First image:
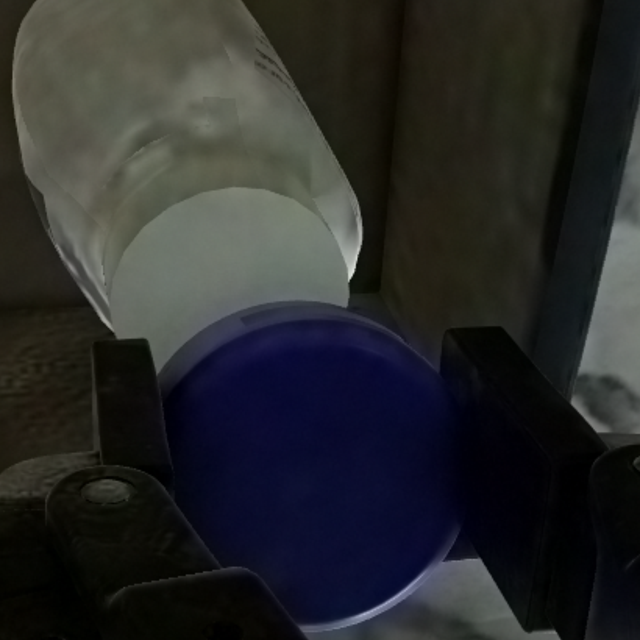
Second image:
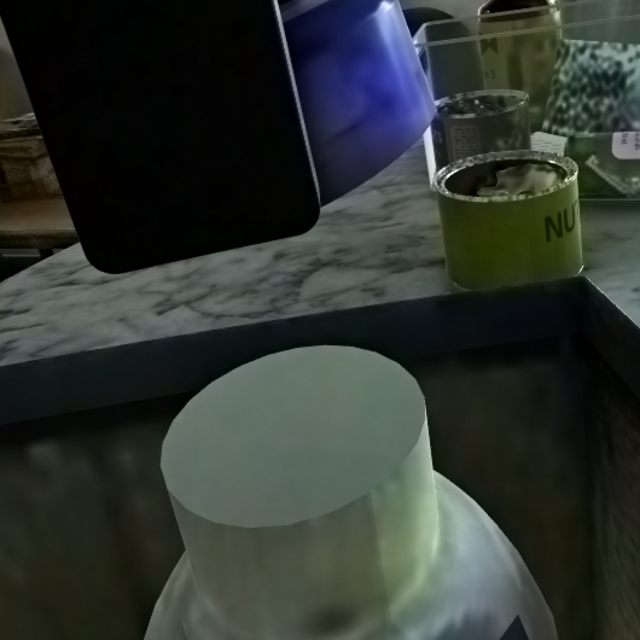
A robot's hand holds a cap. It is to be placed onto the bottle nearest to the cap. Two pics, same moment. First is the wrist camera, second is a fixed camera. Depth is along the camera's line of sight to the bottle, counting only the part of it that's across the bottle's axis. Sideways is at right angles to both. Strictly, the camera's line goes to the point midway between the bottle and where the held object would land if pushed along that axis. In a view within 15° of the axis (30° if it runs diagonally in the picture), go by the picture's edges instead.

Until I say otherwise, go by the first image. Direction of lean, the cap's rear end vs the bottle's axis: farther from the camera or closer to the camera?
closer
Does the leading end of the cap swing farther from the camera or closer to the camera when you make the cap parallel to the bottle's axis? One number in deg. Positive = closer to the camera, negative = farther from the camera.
13.3
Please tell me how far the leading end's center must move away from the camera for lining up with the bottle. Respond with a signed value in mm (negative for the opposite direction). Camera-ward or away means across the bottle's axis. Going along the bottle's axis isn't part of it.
-6.3
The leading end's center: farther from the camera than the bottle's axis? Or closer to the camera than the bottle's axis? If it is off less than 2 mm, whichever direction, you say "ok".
farther
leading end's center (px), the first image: [286, 446]
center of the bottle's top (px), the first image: [229, 300]
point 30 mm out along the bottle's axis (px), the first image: [262, 391]
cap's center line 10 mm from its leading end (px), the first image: [300, 468]
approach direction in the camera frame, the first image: [-0.02, -0.48, 0.88]
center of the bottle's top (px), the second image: [293, 419]
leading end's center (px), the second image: [289, 166]
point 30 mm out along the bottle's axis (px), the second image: [249, 215]
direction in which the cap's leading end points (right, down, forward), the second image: [0.38, 0.87, 0.31]
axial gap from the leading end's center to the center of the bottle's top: 34.6 mm
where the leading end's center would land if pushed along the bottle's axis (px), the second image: [335, 400]
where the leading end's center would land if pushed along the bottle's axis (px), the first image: [245, 334]
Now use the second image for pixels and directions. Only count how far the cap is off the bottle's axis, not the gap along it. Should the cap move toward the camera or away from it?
toward
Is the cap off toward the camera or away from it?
away
